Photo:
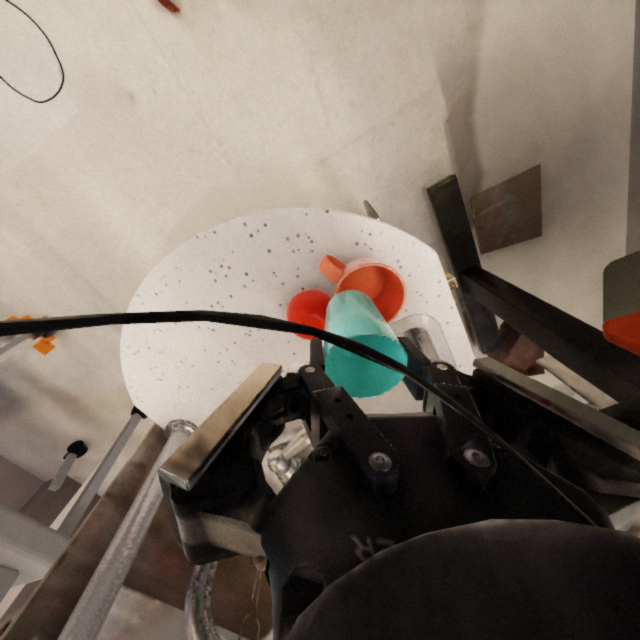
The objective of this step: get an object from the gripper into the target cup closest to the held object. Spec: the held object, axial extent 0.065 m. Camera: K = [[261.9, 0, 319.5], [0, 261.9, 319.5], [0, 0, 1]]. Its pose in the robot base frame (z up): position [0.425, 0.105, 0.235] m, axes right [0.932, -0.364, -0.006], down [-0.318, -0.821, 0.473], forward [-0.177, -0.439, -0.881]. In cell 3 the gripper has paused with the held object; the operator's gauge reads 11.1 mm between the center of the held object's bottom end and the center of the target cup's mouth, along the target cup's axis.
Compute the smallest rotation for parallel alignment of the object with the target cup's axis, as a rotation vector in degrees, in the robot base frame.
[-4, 0, 0]

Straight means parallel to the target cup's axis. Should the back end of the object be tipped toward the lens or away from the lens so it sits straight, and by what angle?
Toward the lens, 4°

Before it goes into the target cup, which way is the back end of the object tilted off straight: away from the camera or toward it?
The back end is tilted 4° away from the camera.

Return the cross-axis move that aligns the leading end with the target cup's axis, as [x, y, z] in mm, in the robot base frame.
[17.3, -1.1, 0.0]

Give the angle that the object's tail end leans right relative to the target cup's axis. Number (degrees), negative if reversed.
0

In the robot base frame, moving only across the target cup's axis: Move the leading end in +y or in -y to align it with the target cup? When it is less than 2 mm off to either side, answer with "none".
none

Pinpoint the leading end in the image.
(350, 310)

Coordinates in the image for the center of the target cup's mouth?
(369, 298)

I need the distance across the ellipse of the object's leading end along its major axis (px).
48 px

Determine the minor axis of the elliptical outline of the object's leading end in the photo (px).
41 px

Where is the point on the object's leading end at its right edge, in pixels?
(373, 303)

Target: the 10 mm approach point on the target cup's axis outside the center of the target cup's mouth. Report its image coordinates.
(371, 304)

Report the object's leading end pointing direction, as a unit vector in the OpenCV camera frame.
[-0.02, -0.53, 0.85]

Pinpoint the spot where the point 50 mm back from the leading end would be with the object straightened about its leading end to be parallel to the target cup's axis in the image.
(358, 347)

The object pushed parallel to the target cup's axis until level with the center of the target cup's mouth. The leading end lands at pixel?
(348, 304)

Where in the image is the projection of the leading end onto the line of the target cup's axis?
(372, 304)
